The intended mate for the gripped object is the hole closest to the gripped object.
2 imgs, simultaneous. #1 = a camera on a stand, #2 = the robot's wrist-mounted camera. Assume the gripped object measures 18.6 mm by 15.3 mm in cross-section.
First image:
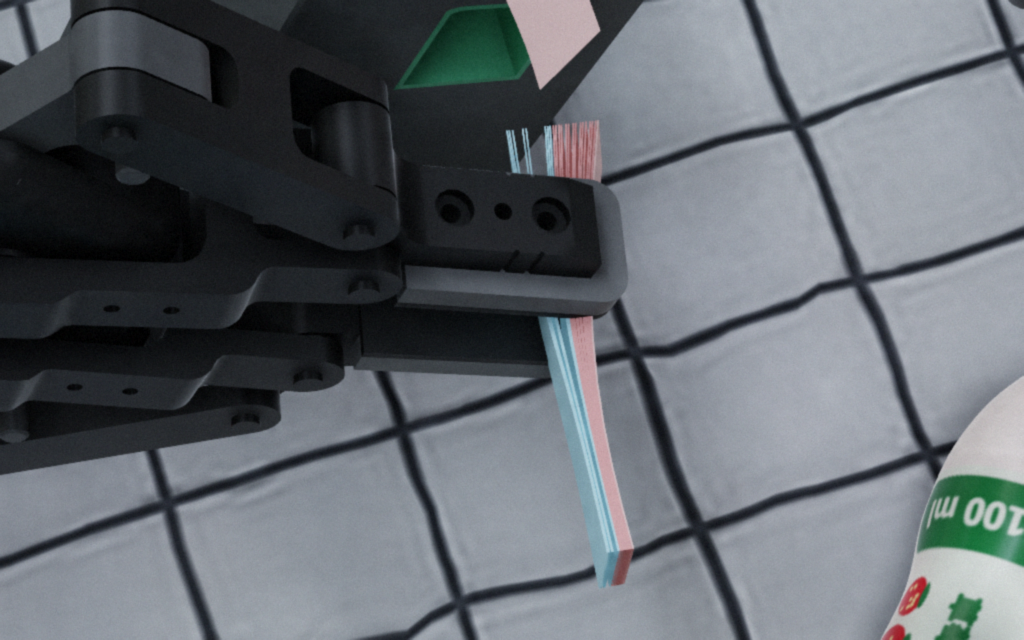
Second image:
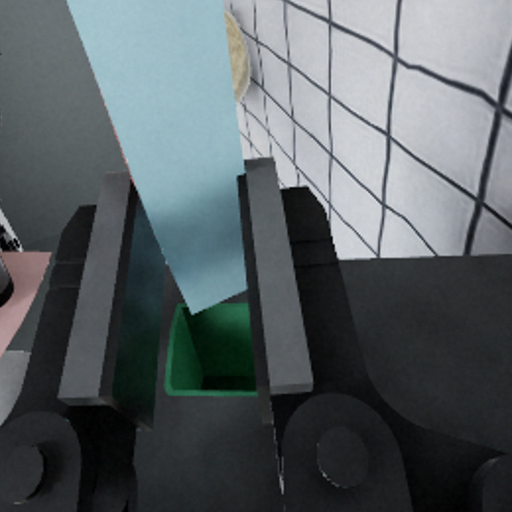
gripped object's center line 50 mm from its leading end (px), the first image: (592, 422)
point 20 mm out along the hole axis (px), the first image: (516, 148)
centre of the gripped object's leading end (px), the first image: (554, 146)
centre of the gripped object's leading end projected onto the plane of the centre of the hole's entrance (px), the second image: (223, 318)
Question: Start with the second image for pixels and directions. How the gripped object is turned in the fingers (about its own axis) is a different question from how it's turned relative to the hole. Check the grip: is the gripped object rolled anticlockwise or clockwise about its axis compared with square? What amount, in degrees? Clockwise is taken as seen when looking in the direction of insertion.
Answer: anticlockwise, 22°
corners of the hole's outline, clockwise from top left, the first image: (454, 8), (568, 4), (513, 80), (402, 85)
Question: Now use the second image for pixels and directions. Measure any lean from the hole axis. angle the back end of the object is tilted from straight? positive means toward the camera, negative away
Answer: +9°
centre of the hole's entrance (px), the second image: (221, 345)
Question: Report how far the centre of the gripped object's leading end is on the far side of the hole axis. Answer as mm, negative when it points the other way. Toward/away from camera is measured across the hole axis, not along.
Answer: 7
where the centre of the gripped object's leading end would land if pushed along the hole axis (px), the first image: (522, 44)
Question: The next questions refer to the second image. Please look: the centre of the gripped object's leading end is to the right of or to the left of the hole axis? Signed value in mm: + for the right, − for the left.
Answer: 2
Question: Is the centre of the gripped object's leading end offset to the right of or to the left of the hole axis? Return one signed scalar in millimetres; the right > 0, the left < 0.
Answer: 2
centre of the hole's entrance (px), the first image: (484, 45)
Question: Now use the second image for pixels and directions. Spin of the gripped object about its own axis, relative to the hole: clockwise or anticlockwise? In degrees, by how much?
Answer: anticlockwise, 26°
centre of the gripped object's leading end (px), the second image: (212, 270)
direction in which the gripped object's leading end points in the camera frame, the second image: [0.11, 0.67, 0.73]
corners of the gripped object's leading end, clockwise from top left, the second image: (165, 259), (234, 229), (263, 281), (188, 316)
